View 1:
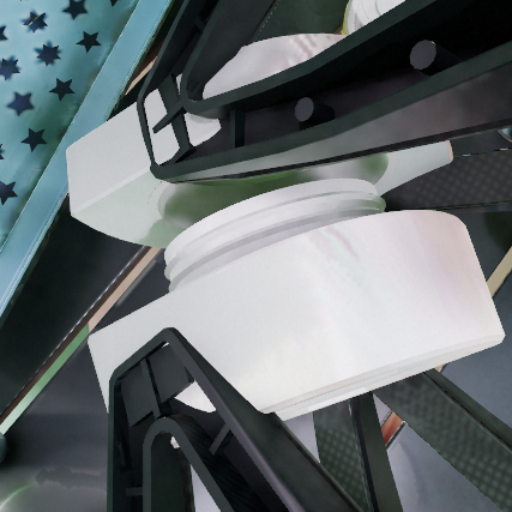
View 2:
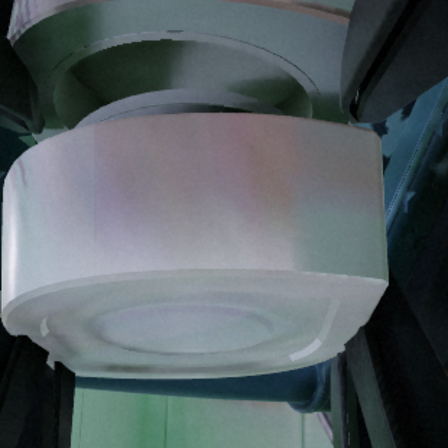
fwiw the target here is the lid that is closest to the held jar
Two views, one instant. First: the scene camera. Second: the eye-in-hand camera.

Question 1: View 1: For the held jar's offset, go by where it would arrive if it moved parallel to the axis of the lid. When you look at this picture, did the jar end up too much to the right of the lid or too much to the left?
left
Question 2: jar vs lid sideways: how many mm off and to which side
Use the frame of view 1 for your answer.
2 mm, left
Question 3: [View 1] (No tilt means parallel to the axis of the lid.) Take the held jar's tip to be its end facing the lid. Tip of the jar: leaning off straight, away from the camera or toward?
Toward
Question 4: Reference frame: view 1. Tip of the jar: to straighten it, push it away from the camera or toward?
Away
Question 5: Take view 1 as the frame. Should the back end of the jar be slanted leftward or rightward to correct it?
It should be slanted leftward.
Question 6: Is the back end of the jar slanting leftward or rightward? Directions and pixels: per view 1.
It slants rightward.
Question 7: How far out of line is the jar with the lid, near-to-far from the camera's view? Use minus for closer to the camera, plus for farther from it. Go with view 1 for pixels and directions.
+2 mm
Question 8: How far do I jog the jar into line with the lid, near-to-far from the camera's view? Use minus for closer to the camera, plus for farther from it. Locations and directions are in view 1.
-2 mm
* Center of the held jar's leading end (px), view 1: (272, 226)
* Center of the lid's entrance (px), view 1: (275, 190)
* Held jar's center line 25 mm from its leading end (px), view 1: (321, 378)
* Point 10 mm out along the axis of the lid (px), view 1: (287, 248)
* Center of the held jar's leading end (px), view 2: (183, 157)
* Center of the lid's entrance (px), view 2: (181, 117)
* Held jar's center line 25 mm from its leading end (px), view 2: (186, 317)
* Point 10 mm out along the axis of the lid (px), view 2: (176, 180)
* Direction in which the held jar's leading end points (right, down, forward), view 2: [0.00, -0.96, 0.30]
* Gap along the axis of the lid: 5 mm
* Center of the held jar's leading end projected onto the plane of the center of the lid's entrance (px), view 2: (186, 125)
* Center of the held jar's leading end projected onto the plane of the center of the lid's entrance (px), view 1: (265, 196)
